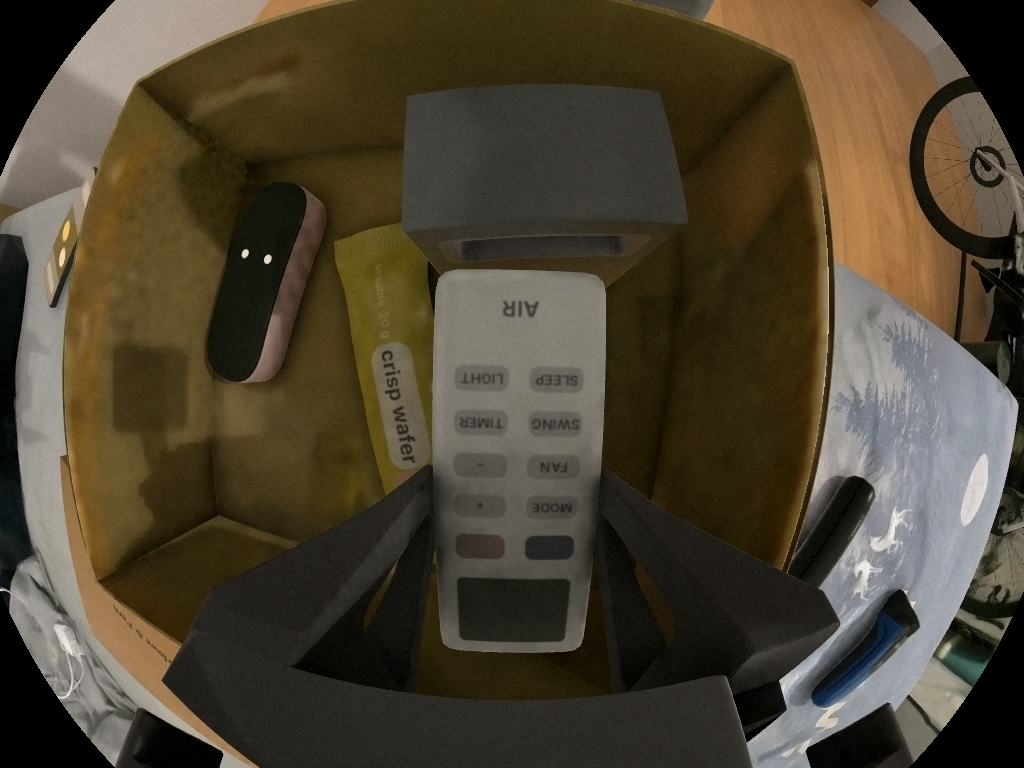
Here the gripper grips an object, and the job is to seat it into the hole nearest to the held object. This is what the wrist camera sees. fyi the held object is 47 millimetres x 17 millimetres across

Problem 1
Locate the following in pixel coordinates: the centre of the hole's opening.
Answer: (544, 247)

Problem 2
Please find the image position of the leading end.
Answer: (521, 274)

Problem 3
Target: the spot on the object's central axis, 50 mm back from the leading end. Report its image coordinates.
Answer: (517, 448)

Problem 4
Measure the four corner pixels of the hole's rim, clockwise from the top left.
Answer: (452, 242), (638, 236), (619, 255), (462, 261)

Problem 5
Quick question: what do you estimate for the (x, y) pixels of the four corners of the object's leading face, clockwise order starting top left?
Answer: (441, 267), (601, 271), (589, 284), (450, 280)

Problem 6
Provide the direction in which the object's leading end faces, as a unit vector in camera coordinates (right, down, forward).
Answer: [0.02, -1.00, -0.04]

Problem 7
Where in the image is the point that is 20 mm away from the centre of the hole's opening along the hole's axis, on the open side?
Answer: (549, 315)

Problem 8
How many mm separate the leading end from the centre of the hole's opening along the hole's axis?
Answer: 7.6 mm

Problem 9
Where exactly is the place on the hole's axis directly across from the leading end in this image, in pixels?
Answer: (546, 272)

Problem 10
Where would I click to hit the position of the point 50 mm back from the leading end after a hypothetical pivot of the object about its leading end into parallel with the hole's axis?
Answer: (530, 447)

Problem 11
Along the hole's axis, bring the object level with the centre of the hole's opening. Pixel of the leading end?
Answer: (519, 250)

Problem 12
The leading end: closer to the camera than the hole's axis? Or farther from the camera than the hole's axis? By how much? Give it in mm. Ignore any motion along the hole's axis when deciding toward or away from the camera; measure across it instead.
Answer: Farther, 1.2 mm

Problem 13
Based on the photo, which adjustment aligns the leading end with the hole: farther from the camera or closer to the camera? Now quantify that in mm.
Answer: Closer, 1.2 mm

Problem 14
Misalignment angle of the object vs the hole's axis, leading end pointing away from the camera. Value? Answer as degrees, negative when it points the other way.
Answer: 1

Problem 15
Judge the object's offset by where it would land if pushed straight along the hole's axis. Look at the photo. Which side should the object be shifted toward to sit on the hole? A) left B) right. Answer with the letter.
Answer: B

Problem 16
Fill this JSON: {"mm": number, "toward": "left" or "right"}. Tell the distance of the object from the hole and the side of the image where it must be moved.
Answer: {"mm": 7.3, "toward": "right"}

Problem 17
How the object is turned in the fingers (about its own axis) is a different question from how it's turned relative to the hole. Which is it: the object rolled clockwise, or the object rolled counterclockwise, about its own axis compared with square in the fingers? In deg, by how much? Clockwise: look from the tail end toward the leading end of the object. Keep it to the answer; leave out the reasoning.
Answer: Counterclockwise, 1°

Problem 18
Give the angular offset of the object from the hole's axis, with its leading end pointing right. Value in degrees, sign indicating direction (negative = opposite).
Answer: 4
